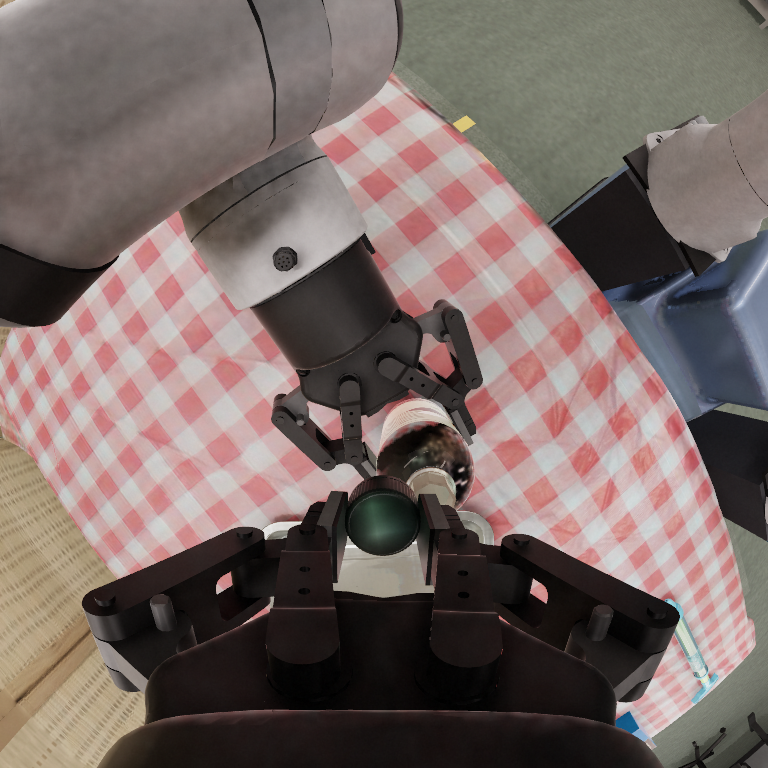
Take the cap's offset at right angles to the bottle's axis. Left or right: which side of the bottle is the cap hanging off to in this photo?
left

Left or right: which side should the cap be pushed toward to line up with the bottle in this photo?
right

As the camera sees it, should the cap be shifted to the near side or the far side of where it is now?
the far side

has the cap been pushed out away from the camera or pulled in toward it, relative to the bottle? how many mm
pulled in toward the camera, 14 mm
